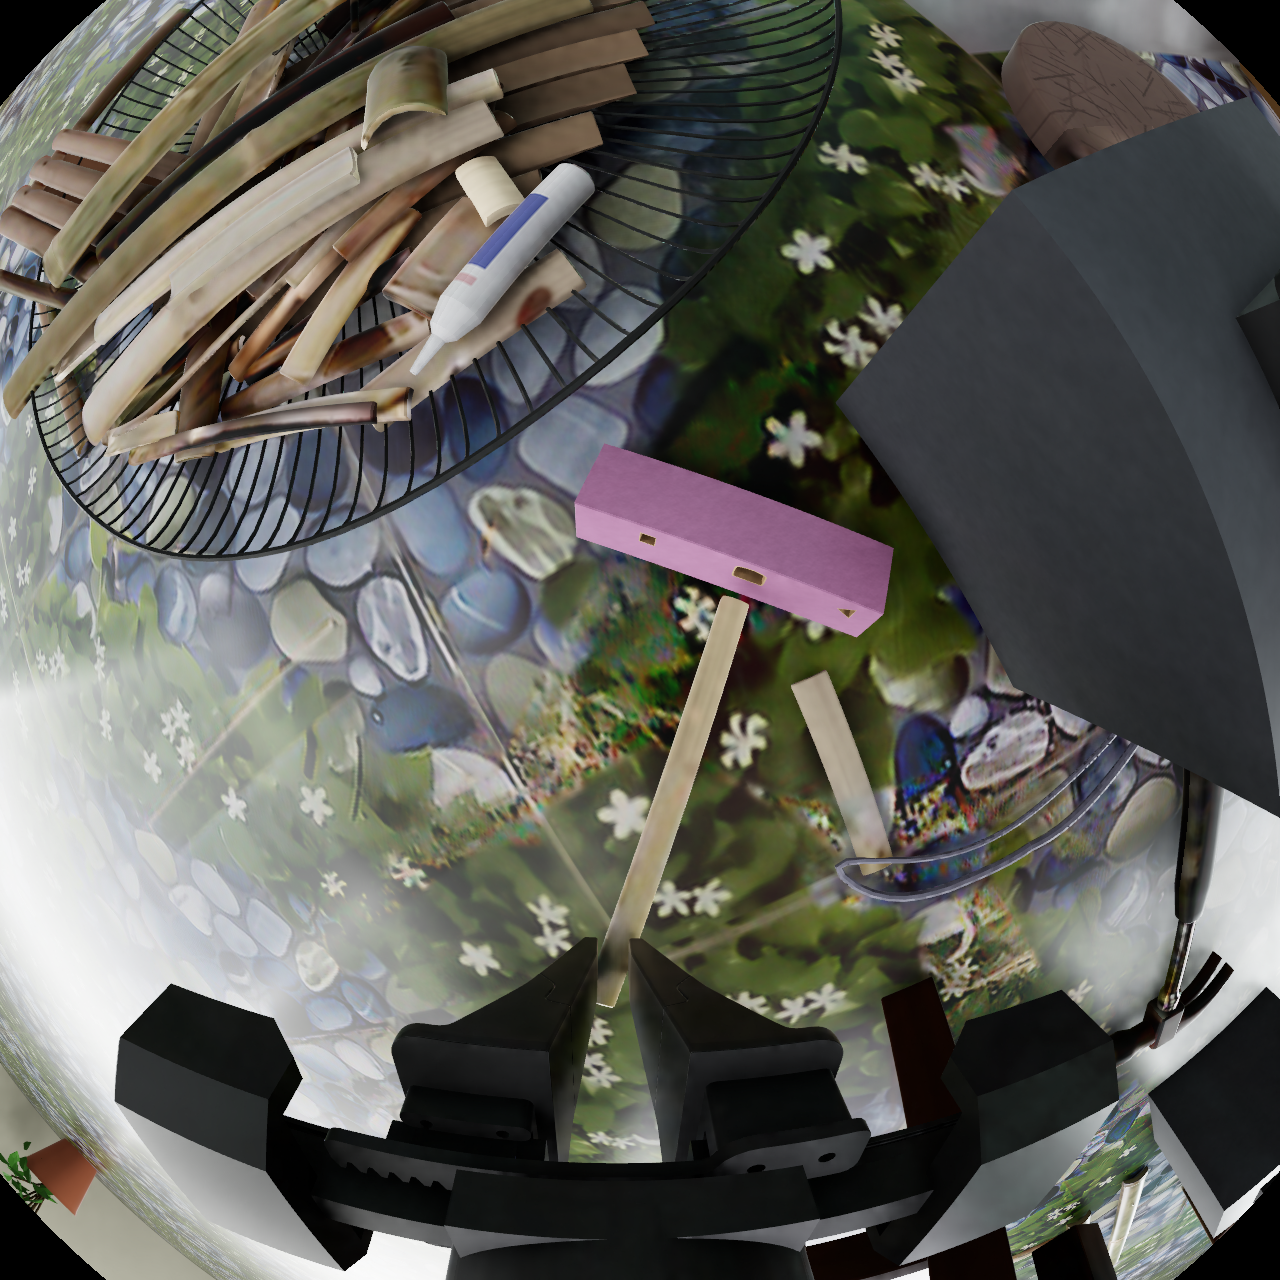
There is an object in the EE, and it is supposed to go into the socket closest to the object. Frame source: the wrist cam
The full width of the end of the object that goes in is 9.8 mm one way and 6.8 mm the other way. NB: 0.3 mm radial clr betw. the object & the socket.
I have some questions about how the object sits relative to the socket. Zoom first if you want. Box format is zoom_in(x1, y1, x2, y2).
zoom_in(660, 520, 840, 700)
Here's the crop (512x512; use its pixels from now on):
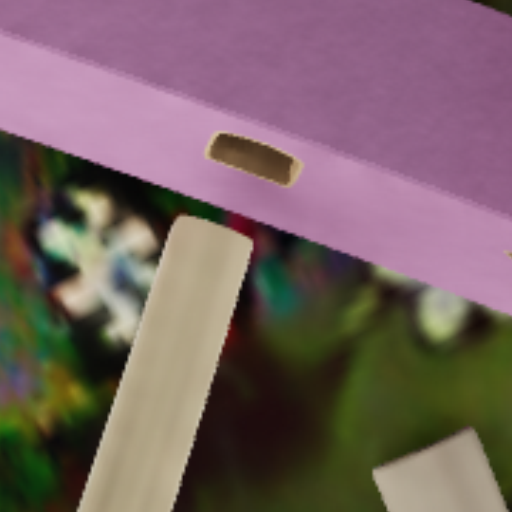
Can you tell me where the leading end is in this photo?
(213, 231)
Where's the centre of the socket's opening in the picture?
(254, 157)
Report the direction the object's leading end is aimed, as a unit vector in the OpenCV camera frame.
[0.33, -0.88, 0.35]
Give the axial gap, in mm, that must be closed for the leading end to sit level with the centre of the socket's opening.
7.9 mm
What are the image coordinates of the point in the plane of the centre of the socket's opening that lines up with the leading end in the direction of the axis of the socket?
(230, 176)
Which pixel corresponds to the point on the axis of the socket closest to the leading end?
(237, 214)
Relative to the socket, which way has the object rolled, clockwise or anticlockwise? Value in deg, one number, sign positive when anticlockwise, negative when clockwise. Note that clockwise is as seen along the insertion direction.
-1
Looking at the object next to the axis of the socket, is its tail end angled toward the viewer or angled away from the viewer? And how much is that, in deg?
0 degrees
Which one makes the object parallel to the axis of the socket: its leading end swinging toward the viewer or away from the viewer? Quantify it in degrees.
0 degrees
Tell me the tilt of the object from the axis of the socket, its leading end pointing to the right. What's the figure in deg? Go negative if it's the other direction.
0
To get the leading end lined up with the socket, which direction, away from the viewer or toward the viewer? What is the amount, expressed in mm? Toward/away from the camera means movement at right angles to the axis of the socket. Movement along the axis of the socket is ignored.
6.0 mm toward
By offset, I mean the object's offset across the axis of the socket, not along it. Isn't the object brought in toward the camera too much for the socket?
No
